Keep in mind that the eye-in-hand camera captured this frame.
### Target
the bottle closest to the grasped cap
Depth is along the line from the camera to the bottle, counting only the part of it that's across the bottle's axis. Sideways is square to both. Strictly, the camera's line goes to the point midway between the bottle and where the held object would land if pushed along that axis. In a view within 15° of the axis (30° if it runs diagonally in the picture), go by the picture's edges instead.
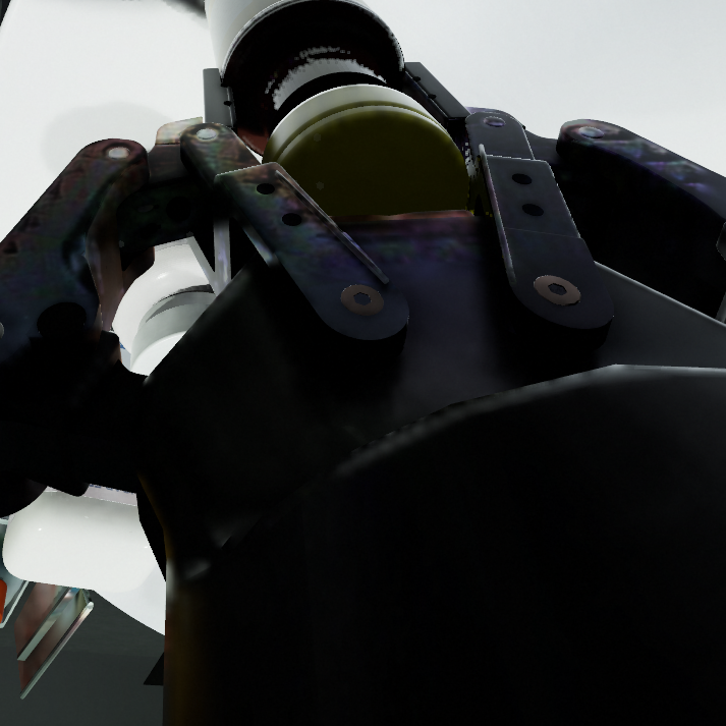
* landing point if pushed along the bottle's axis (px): (338, 141)
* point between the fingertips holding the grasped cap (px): (308, 94)
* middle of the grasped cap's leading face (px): (351, 168)
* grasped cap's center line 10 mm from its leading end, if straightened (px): (365, 196)
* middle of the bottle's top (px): (338, 135)

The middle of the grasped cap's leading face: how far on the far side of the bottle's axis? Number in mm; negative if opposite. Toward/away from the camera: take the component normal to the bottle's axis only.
2

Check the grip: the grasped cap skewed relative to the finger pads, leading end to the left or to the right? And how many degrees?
0 degrees
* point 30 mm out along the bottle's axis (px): (380, 219)
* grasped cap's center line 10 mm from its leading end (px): (364, 194)

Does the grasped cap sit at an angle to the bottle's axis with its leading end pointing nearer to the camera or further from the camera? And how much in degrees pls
3 degrees further

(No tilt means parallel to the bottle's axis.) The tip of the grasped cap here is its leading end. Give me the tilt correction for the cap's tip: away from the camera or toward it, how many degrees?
Toward the camera, 3°
